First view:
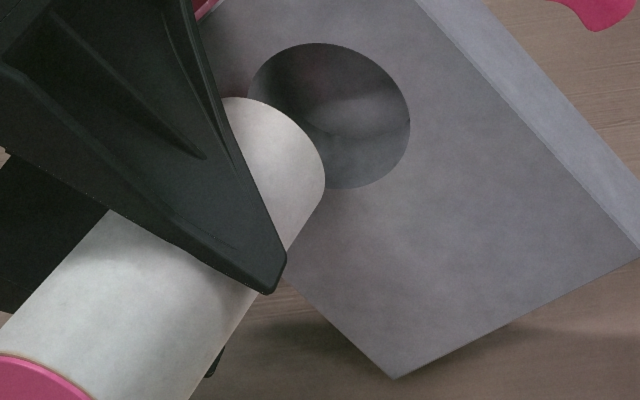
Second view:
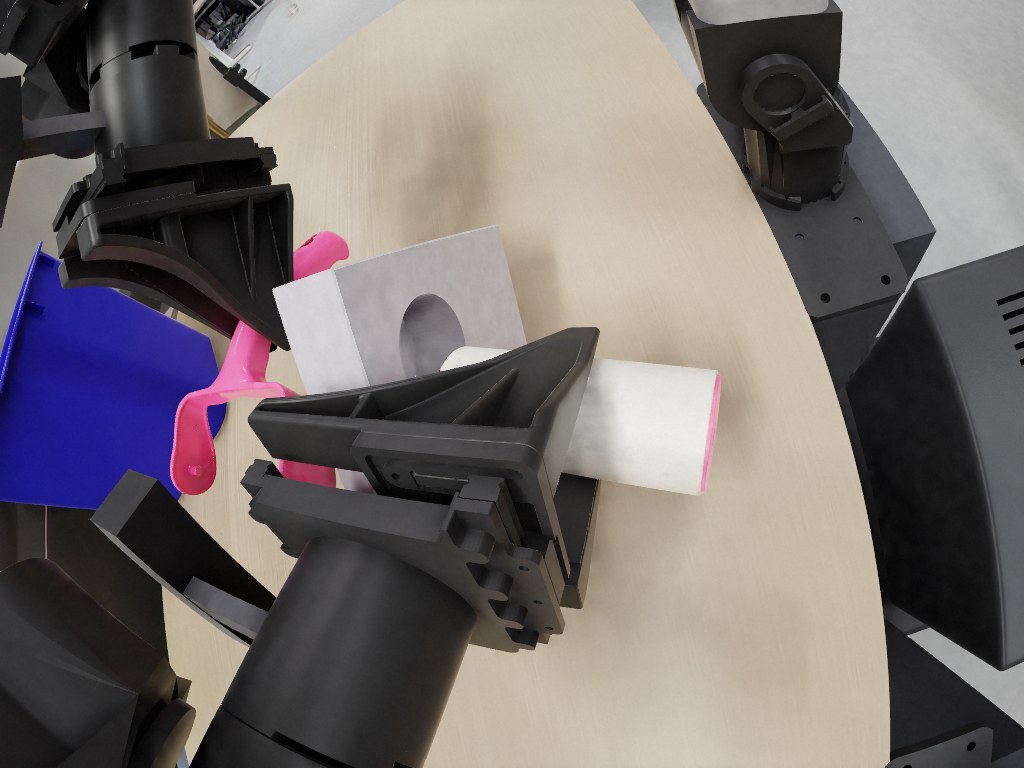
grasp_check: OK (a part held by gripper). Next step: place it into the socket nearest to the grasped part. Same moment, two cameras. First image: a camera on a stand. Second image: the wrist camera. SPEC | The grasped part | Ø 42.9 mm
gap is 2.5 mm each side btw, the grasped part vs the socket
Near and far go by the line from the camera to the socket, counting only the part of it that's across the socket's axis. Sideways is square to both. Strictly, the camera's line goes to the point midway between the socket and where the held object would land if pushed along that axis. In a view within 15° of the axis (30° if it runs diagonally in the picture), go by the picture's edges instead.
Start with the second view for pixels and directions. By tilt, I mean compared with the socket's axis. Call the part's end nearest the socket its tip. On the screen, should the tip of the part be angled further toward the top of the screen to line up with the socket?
No

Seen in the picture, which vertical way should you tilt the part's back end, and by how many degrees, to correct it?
Up, 10°

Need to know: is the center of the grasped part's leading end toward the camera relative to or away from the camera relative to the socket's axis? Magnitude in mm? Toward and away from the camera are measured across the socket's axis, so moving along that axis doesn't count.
away, 1.3 mm
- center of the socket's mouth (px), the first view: (326, 119)
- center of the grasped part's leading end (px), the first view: (258, 158)
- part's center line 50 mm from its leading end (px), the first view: (169, 272)
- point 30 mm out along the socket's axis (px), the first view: (299, 178)
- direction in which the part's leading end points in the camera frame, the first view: [0.40, -0.60, 0.69]
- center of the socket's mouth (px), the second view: (436, 350)
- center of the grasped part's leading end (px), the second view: (459, 398)
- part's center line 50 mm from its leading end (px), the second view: (575, 415)
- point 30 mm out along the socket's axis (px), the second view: (499, 341)
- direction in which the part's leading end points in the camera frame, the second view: [-0.89, -0.11, 0.44]
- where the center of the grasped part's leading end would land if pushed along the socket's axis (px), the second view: (442, 399)
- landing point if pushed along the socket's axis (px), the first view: (267, 142)
